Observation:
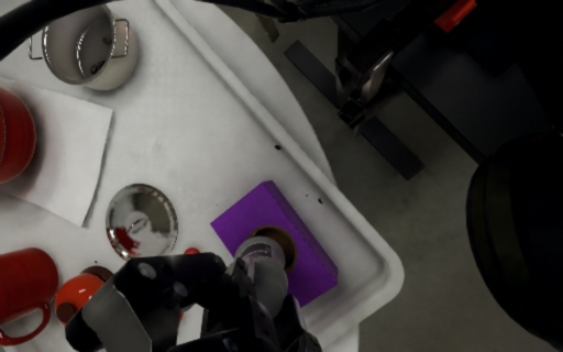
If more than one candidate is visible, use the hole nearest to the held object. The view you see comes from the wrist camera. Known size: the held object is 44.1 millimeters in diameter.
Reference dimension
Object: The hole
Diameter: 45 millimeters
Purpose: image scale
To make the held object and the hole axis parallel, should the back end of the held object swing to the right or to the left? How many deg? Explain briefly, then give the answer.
Leading end at (259, 260)
50 mm back along its center line: (260, 287)
If it were straight, that would be at (238, 286)
The difference has a component of 21.2 px to the right
At about 1.39 px/mm, that's 21.2 / 1.39 = 15.3 mm
Its back end leans asin(15.3 / 50) = 18° that way, so its leading end points to the left
Answer: 18° left
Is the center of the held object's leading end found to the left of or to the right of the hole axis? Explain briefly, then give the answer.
Leading end at (259, 260), hole at (270, 252)
Gap along the axis ≈ 11.7 mm
Pushed straight in, it lands at (263, 256)
Its miss has a component of 6.9 px to the left
Scale that way ≈ 1.06 px/mm
Offset = 6.9 / 1.06 = 6.5 mm
Answer: Left
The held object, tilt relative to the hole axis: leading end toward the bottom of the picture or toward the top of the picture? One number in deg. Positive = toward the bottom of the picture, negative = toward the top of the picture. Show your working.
Leading end at (259, 260)
50 mm back along its center line: (260, 287)
If it were straight, that would be at (238, 286)
The difference has a component of 0.4 px toward the bottom of the picture
At about 1.44 px/mm, that's 0.4 / 1.44 = 0.3 mm
Its back end leans asin(0.3 / 50) = 0° that way
Answer: 0
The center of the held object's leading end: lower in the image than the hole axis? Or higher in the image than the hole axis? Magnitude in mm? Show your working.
Leading end at (259, 260), hole at (270, 252)
Gap along the axis ≈ 11.7 mm
Pushed straight in, it lands at (263, 256)
Its miss has a component of 4.8 px toward the bottom of the picture
Scale that way ≈ 1.08 px/mm
Offset = 4.8 / 1.08 = 4.4 mm
Answer: 4.4 mm lower
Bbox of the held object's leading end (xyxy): [234, 236, 284, 285]
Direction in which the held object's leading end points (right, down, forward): [-0.09, -0.04, 1.00]
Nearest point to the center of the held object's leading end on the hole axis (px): (266, 256)
